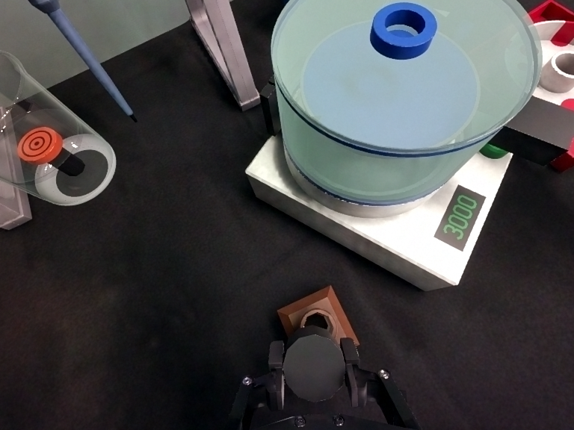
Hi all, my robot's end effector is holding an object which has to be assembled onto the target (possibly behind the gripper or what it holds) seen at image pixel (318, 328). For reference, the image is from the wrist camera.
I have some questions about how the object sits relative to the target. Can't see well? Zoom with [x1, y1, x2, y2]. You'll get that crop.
[230, 280, 380, 430]
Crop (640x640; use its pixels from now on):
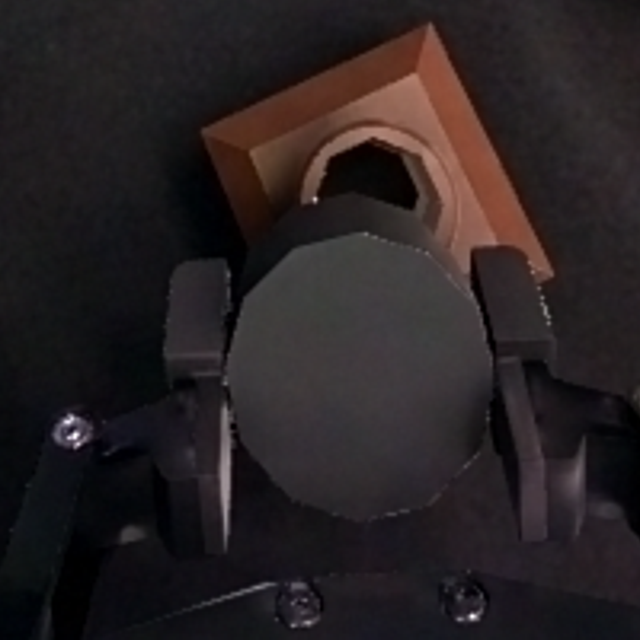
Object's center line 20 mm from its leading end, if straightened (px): [353, 336]
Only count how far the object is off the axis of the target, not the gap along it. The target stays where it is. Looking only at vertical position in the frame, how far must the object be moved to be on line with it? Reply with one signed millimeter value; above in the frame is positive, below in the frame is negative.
+15 mm
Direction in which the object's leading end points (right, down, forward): [0.04, 0.16, 0.99]
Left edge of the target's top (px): [296, 206]
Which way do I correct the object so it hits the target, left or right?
right
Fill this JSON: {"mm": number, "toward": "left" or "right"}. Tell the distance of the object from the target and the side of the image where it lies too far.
{"mm": 5, "toward": "left"}
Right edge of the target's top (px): [458, 206]
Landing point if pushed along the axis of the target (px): [350, 312]
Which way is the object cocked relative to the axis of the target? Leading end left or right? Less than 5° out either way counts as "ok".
ok
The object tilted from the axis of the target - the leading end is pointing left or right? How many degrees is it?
Left, 2°
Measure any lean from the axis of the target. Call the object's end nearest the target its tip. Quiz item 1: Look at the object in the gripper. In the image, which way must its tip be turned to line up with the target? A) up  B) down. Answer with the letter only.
B
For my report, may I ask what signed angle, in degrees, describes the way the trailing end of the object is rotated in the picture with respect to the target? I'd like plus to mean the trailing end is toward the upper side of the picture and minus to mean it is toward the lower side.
-11°
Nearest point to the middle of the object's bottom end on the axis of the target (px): [378, 207]
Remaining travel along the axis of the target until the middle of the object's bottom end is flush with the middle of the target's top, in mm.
Can't tell exactly from nearly end-on: probably 0 to 21 mm. A look from the side would help.
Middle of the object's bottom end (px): [351, 317]
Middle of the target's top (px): [377, 206]
